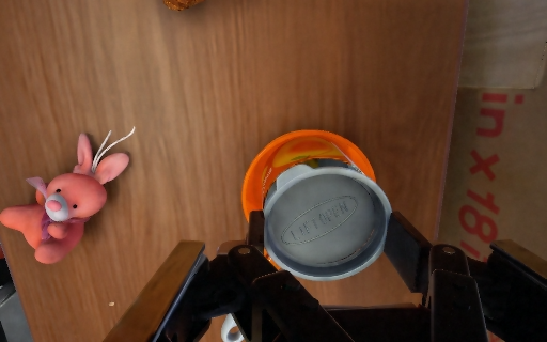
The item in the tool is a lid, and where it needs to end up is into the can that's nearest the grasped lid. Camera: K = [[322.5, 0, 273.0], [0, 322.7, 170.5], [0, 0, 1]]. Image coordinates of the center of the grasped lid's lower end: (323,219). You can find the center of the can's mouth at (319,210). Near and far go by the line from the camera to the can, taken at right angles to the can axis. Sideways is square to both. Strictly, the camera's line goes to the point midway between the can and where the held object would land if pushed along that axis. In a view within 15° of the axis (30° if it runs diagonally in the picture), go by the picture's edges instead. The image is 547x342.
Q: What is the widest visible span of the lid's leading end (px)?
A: 115
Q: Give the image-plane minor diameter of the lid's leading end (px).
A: 98
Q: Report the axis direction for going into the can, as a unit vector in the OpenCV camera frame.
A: [-0.04, -0.30, 0.95]
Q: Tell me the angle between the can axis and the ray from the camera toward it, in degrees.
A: 27
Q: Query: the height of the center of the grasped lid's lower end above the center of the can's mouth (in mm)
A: 12.2
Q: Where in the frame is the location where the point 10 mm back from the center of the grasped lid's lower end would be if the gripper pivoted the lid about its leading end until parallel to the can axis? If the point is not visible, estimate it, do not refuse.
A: (327,228)
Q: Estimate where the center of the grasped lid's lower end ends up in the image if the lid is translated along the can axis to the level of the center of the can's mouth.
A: (319,210)
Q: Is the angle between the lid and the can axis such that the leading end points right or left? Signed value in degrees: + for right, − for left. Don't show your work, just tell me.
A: 3
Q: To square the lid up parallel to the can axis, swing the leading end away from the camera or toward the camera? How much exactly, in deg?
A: 4° away
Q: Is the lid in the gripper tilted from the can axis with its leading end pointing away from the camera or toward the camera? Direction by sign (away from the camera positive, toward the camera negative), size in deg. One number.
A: -4
